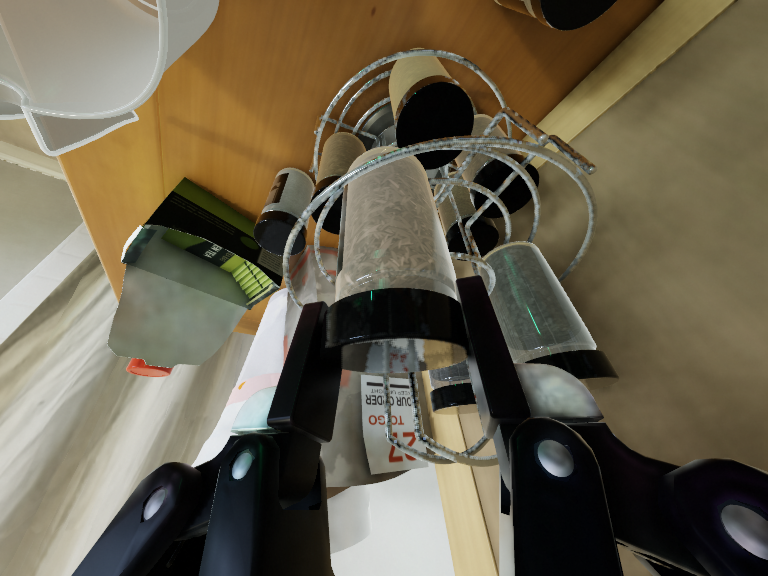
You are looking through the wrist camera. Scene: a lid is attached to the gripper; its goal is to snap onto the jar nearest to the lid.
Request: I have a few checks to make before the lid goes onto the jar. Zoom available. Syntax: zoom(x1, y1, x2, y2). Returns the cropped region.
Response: zoom(270, 230, 520, 480)
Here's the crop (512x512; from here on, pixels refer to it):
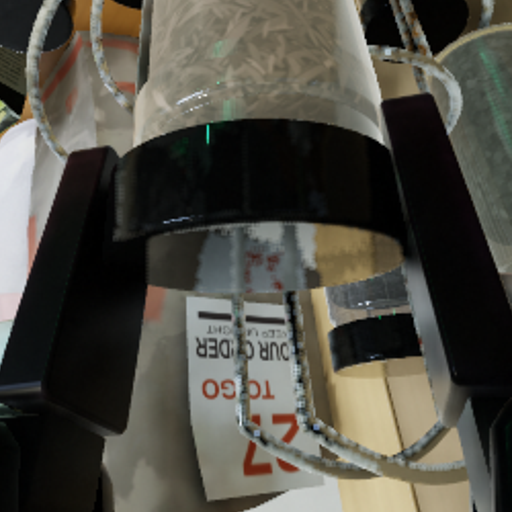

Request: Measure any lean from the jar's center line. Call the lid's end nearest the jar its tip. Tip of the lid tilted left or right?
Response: Right

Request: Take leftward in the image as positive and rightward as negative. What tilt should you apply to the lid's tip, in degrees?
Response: 2°

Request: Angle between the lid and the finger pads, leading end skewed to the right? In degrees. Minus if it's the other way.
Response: 1

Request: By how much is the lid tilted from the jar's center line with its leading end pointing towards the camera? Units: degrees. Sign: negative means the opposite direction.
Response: 6

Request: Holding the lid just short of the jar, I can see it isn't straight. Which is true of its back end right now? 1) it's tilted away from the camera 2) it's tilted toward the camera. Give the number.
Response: 1

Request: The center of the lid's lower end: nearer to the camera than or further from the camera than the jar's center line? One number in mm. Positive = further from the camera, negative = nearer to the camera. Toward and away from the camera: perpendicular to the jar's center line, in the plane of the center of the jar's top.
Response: 0.1

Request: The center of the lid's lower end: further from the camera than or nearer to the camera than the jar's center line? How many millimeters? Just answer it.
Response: 0.1 mm further
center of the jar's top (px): [261, 166]
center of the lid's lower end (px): [253, 186]
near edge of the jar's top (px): [255, 86]
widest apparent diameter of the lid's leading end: 289 px
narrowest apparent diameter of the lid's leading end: 111 px
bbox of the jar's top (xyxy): [133, 86, 390, 218]
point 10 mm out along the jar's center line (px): [267, 222]
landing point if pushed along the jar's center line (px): [252, 167]
